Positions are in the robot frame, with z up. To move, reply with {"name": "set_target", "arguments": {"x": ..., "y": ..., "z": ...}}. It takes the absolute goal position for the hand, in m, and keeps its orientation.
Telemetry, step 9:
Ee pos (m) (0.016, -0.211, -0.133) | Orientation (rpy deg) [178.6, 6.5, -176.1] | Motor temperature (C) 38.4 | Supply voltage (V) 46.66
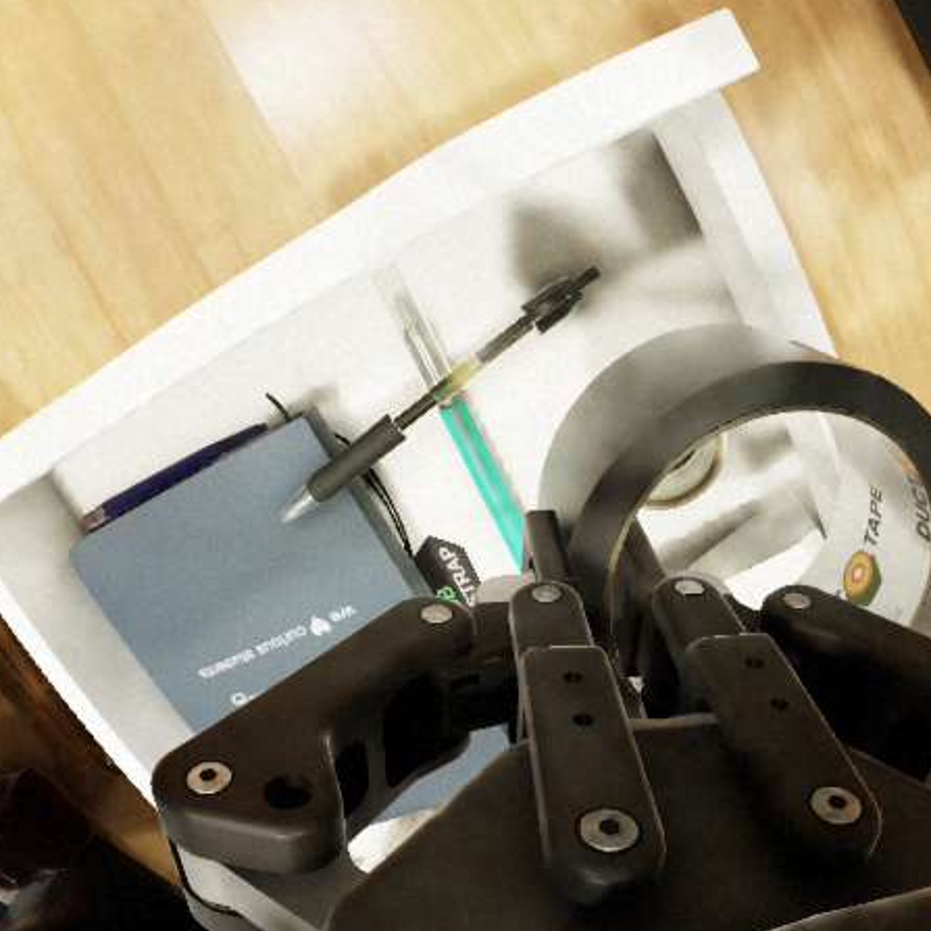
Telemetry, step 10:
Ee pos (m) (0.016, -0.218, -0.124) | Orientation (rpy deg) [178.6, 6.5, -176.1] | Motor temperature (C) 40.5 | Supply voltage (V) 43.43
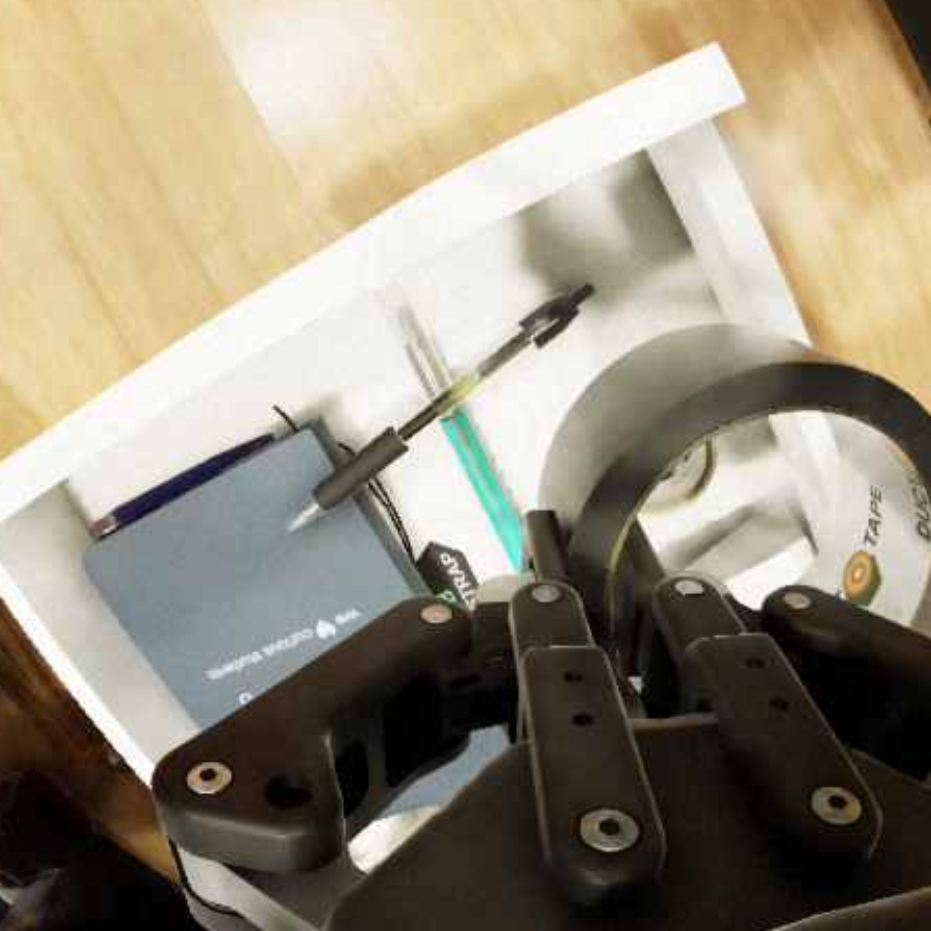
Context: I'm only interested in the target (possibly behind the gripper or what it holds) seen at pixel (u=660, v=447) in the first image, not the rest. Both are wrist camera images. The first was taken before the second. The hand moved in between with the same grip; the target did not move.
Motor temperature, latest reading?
40.5 C
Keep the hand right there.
{"name": "set_target", "arguments": {"x": 0.016, "y": -0.218, "z": -0.124}}
